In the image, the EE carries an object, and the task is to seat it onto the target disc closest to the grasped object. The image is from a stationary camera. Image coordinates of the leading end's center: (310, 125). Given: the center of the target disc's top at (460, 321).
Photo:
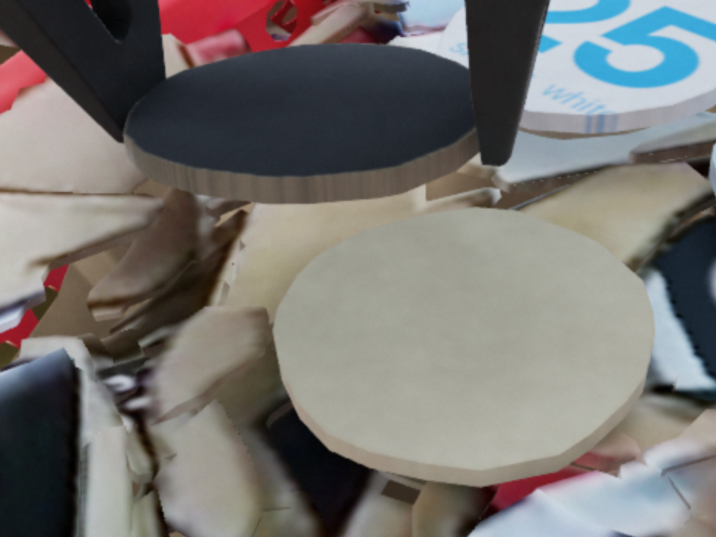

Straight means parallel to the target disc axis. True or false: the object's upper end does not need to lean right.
true
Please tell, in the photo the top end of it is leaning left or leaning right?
right
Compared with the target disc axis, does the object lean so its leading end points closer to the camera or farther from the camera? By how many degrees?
closer, 9°
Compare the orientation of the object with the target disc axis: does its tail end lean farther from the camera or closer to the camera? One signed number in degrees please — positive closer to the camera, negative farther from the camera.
-9
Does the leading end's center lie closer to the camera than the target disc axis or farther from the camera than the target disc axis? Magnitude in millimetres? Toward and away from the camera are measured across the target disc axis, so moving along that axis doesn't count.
farther, 13 mm
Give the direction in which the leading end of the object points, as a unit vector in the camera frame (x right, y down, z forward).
[0.08, 0.81, 0.59]
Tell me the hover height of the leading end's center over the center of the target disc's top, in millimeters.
30 mm
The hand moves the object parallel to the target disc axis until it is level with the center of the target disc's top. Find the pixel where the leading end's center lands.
(329, 280)
